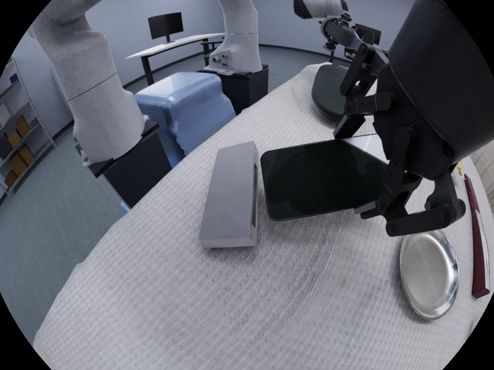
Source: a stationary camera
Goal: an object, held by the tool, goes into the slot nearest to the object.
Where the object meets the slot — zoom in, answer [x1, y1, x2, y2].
[190, 60, 440, 310]
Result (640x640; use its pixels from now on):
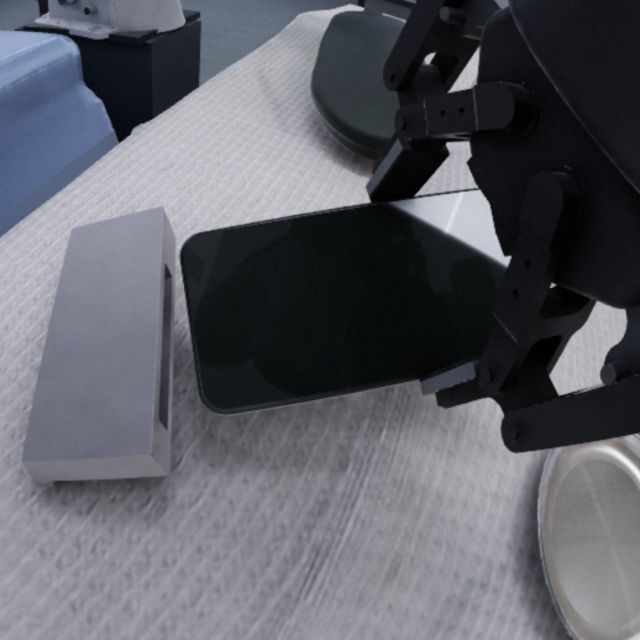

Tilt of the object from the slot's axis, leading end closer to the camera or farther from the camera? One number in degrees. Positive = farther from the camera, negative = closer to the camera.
-6

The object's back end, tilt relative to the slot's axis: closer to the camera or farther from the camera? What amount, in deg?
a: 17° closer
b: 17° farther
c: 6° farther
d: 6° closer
c

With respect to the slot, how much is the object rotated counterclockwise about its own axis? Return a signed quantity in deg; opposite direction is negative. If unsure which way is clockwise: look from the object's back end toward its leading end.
22

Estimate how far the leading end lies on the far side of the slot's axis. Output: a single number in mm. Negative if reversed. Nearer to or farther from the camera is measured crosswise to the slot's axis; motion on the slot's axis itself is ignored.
-2.9
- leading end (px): [189, 324]
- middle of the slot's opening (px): [166, 338]
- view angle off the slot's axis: 75°
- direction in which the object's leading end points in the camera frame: [-0.97, 0.17, 0.18]
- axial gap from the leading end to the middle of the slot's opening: 11.1 mm
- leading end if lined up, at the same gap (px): [192, 333]
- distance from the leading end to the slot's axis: 5.0 mm
